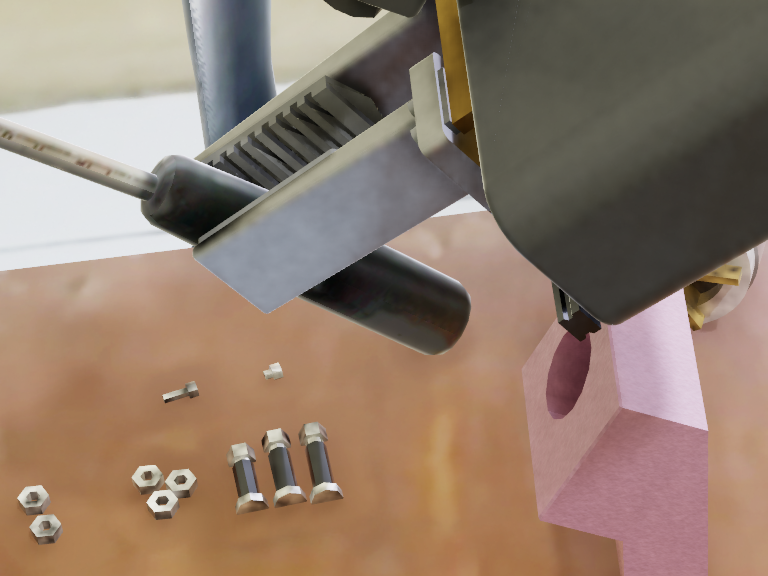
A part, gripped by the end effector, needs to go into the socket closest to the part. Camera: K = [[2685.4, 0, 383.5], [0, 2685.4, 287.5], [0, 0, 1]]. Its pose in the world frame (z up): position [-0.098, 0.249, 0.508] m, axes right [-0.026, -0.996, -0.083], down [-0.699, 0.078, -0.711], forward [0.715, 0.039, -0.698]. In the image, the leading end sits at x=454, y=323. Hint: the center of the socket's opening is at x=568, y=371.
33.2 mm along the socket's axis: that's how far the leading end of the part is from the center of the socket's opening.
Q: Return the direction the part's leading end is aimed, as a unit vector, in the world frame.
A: [0.04, -0.77, -0.64]
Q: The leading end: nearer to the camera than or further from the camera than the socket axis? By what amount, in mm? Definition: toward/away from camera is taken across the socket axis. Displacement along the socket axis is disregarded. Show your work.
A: Leading end at x=454, y=323, socket at x=568, y=371
Gap along the axis ≈ 33.2 mm
Pushed straight in, it lands at x=585, y=359
Its miss has a component of 14.0 px nearer to the camera
Scale that way ≈ 1.7 px/mm
Offset = 14.0 / 1.7 = 8.2 mm
Answer: Nearer, 8.2 mm
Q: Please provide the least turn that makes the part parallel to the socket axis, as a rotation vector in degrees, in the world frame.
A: [-11, 0, -1]
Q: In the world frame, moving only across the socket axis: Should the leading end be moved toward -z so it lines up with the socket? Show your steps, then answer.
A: Move toward the bottom of the picture ≈ 3.7 mm, along [-0.67, 0.34, -0.66]
Move further from the camera ≈ 8.2 mm, along [0.74, 0.34, -0.58]
z: 3.7 × -0.66 + 8.2 × -0.58 = -7.2 mm
Answer: Yes
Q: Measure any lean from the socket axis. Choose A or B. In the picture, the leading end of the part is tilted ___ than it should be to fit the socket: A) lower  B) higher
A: A
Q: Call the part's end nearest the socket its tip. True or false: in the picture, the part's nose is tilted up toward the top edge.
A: False
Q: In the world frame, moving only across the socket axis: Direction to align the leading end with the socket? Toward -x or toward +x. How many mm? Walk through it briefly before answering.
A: Move toward the bottom of the picture ≈ 3.7 mm, along [-0.67, 0.34, -0.66]
Move further from the camera ≈ 8.2 mm, along [0.74, 0.34, -0.58]
x: 3.7 × -0.67 + 8.2 × 0.74 = 3.6 mm
Answer: +x, 3.6 mm
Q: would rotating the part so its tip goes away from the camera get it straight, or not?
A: no
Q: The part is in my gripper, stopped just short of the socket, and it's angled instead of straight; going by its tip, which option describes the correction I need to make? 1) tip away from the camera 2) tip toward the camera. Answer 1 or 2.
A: 2
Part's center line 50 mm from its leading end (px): x=267, y=240
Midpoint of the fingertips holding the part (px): x=230, y=235
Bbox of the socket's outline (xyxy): [545, 324, 591, 419]
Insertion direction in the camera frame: [0.91, 0.25, 0.32]
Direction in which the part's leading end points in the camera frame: [0.82, 0.36, 0.45]
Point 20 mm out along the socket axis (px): x=490, y=350
